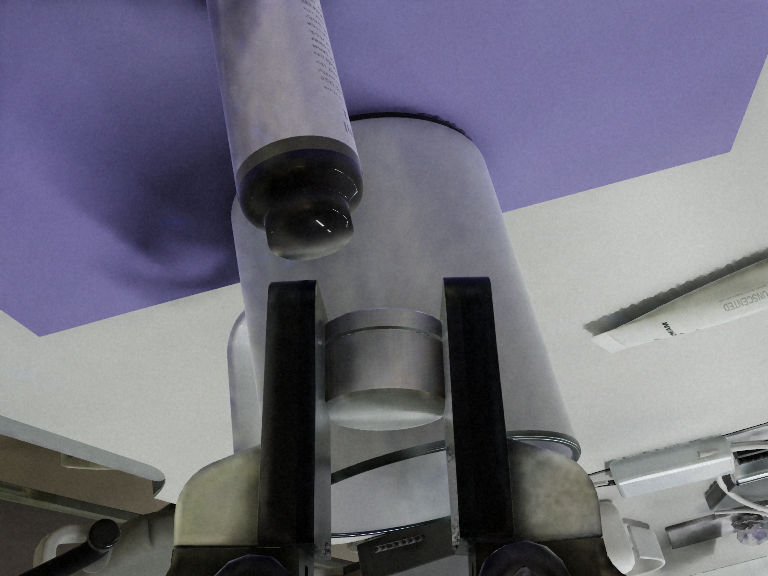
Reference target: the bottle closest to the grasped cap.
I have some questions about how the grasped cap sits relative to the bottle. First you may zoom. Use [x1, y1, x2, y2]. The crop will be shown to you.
[160, 60, 520, 420]
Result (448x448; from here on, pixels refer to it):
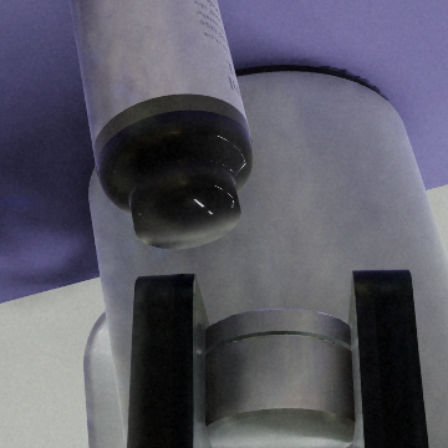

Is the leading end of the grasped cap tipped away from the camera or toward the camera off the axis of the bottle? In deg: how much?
0°

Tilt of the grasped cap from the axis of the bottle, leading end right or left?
right

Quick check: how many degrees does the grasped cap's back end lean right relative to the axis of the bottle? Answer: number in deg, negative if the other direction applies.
-10

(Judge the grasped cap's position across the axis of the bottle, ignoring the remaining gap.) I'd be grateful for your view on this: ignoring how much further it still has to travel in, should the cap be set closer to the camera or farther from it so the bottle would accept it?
farther

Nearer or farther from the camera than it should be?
nearer

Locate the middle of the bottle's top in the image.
[187, 220]

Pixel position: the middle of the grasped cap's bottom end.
[277, 341]

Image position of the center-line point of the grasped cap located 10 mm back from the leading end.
[279, 412]

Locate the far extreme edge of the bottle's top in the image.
[195, 247]

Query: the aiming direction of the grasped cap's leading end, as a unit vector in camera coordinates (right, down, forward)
[-0.03, -0.89, 0.46]

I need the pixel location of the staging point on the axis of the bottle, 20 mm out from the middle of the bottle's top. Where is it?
[212, 341]

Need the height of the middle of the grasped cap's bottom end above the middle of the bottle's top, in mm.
24

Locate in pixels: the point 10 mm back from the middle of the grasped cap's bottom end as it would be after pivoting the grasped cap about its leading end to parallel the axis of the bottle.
[293, 410]

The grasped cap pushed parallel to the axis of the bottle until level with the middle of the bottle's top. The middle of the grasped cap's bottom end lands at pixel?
[242, 193]

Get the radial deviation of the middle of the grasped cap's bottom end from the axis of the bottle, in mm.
10

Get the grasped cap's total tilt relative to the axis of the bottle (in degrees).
10
